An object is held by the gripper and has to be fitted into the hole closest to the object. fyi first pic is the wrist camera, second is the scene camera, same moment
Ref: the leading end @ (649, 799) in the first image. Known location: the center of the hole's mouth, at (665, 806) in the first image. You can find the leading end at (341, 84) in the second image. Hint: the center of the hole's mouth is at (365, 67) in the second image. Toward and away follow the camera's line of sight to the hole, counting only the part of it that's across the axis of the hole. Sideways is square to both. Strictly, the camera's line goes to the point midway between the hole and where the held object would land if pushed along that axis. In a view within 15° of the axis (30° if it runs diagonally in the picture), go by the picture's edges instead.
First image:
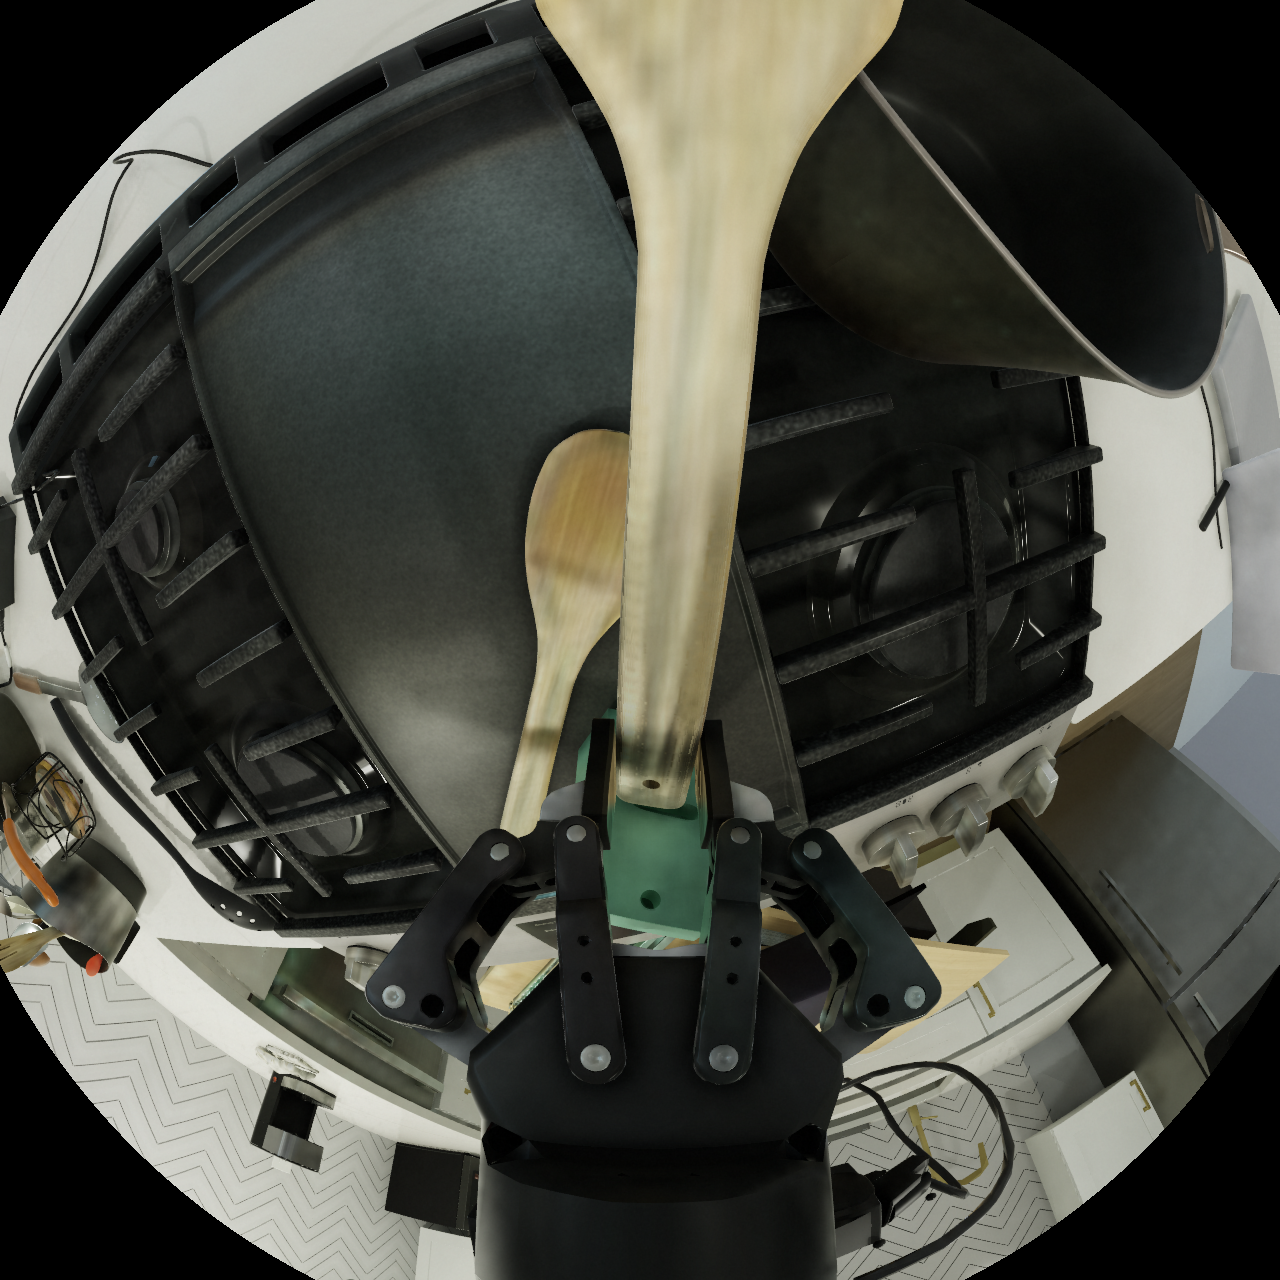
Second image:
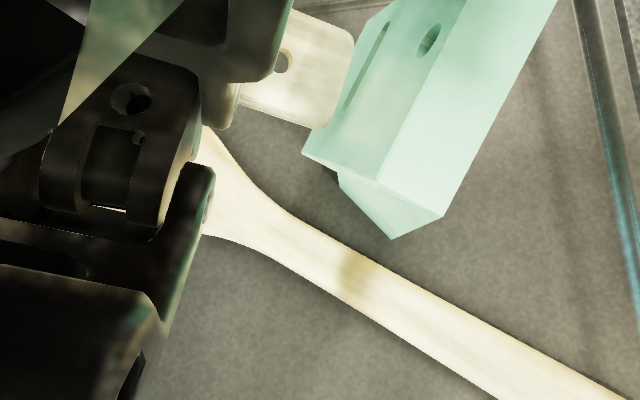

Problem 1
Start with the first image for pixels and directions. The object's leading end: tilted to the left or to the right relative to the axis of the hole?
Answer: right
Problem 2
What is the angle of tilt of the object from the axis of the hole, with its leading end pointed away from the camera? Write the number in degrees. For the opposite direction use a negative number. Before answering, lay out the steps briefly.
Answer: Leading end at (649, 799)
50 mm back along its center line: (656, 731)
If it were straight, that would be at (686, 725)
The difference has a component of 16.8 px nearer to the camera
At about 2.55 px/mm, that's 16.8 / 2.55 = 6.6 mm
Its tail end leans asin(6.6 / 50) = 8° that way, so its leading end points further from the camera
Answer: 8
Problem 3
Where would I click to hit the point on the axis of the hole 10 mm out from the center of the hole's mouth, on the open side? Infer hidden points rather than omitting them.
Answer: (672, 795)
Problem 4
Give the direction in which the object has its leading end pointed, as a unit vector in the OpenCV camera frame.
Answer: [-0.02, 0.68, 0.73]
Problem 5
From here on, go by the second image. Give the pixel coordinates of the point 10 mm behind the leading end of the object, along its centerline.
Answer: (306, 71)
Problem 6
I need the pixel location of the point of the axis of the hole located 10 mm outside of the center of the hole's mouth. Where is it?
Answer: (333, 48)
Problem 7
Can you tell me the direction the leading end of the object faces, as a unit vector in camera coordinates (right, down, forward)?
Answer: [0.91, 0.26, 0.32]
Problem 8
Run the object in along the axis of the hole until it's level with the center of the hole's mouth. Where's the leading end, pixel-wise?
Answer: (353, 91)
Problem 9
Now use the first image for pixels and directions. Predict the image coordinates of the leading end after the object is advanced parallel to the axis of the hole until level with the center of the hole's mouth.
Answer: (647, 804)
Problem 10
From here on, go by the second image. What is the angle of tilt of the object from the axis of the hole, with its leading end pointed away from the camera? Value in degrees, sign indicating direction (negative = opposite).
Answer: 7
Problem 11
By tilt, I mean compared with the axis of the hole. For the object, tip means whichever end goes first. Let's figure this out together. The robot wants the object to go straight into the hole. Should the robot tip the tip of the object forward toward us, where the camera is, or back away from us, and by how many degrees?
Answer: Forward toward us, 7 degrees.
